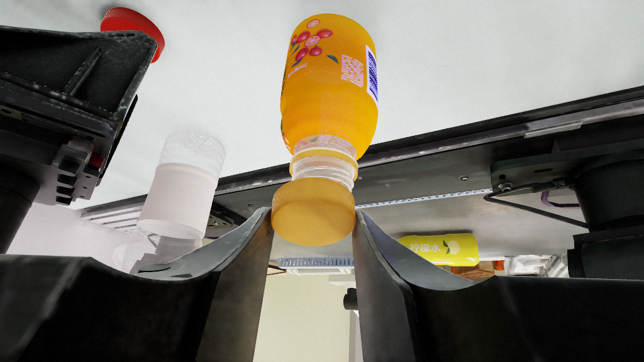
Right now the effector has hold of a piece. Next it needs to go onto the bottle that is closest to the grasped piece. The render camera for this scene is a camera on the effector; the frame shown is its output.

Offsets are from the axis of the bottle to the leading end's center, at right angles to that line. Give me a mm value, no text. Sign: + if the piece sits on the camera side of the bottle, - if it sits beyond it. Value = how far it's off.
17.1
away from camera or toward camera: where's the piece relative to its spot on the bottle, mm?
toward camera, 17.1 mm
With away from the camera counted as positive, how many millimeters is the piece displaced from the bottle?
-17.1 mm
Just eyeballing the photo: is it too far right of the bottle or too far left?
It's too far left.
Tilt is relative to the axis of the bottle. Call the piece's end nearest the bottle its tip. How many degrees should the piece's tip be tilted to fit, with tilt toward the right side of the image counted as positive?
4°
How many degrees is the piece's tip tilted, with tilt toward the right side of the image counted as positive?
-4°
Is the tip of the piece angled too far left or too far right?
Too far left
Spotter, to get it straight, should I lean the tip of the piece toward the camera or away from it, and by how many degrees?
Toward the camera, 15°
